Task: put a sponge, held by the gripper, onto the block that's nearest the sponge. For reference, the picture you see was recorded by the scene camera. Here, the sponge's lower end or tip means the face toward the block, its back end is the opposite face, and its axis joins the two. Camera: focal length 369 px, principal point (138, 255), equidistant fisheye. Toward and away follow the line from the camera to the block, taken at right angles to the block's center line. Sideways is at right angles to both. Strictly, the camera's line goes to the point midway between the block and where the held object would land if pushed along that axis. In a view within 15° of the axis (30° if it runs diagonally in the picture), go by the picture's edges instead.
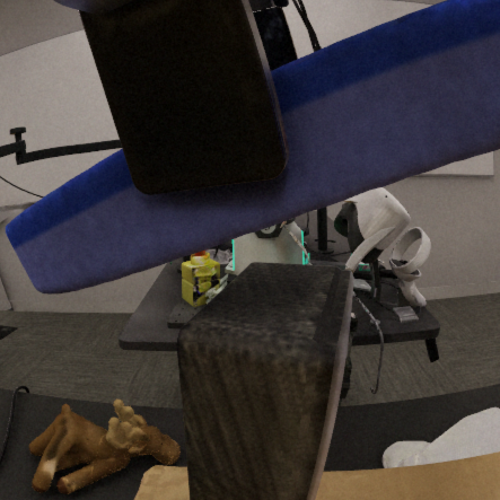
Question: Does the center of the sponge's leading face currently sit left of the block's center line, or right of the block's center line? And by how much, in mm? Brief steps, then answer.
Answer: Lower end at (278, 183), block at (282, 291)
Gap along the axis ≈ 24.6 mm
Pushed straight on, it lands at (282, 287)
Its miss has a component of 0.4 px left
Scale that way ≈ 4.14 px/mm
Offset = 0.4 / 4.14 = 0.1 mm
Answer: Left, 0.1 mm
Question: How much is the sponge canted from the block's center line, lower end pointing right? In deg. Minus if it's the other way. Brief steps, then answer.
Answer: Lower end at (278, 183)
10 mm back along its center line: (260, 142)
If it were straight, that would be at (275, 138)
The difference has a component of 14.5 px left
At about 4.47 px/mm, that's 14.5 / 4.47 = 3.2 mm
Its back end leans asin(3.2 / 10) = 19° that way, so its lower end points right
Answer: 19
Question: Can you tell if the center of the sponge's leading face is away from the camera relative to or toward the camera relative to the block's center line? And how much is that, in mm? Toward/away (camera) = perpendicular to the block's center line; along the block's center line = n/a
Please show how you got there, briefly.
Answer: Lower end at (278, 183), block at (282, 291)
Gap along the axis ≈ 24.6 mm
Pushed straight on, it lands at (282, 287)
Its miss has a component of 3.2 px away from the camera
Scale that way ≈ 1.56 px/mm
Offset = 3.2 / 1.56 = 2.1 mm
Answer: Away, 2.1 mm
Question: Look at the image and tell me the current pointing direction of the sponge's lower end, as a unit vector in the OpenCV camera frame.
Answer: [0.45, 0.87, 0.19]
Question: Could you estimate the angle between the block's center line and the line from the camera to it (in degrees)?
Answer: 68°
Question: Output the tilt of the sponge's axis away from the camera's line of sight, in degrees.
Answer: 80°
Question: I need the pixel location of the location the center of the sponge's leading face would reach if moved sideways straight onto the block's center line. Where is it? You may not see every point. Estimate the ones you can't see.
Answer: (279, 184)
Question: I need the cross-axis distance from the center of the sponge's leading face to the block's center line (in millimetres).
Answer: 2.1 mm
